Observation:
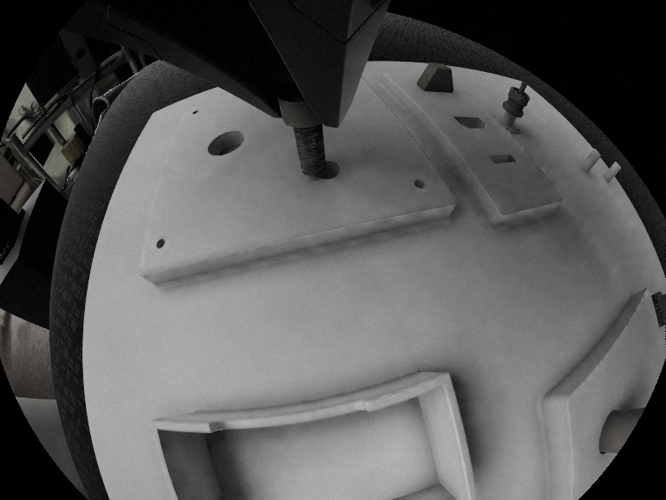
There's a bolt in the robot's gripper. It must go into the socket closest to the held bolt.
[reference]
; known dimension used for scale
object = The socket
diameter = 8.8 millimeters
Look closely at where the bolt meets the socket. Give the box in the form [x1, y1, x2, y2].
[230, 100, 370, 240]
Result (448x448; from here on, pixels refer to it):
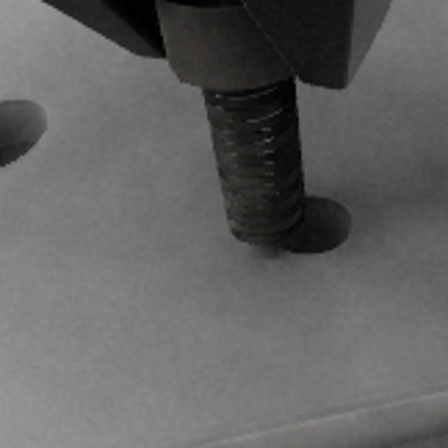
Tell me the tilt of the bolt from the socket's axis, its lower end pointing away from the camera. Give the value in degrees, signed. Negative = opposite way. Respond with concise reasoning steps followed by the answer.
If it were straight, the bolt would be seen about 47° from end-on
It's seen about 46° from end-on
Its top leans 47 - 46 = 1° towards the camera, so its lower end points away from the camera
Answer: +1
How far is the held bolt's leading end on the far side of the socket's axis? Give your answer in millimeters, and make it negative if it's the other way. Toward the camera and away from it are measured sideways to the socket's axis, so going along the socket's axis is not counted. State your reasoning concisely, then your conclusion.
Lower end at (267, 217), socket at (309, 223)
Gap along the axis ≈ 2.6 mm
Pushed straight in, it lands at (269, 235)
Its miss has a component of 7.9 px towards the camera
Scale that way ≈ 6.46 px/mm
Offset = 7.9 / 6.46 = 1.2 mm
Answer: -1.2
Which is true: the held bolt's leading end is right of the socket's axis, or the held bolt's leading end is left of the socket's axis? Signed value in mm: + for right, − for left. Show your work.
Lower end at (267, 217), socket at (309, 223)
Gap along the axis ≈ 2.6 mm
Pushed straight in, it lands at (269, 235)
Its miss has a component of 41.5 px left
Scale that way ≈ 9.45 px/mm
Offset = 41.5 / 9.45 = 4.4 mm
Answer: -4.4
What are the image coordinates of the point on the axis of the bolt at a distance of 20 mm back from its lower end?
(244, 53)
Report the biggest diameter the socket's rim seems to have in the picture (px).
83 px
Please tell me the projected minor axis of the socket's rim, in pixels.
56 px
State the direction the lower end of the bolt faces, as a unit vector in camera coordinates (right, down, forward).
[0.04, 0.44, 0.89]
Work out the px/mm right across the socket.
9.4
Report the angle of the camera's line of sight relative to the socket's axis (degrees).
47 degrees
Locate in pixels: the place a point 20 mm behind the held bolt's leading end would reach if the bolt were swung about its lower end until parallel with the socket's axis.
(248, 51)
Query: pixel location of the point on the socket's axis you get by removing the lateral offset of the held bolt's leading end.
(308, 205)
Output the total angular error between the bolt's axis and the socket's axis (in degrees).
1 degree
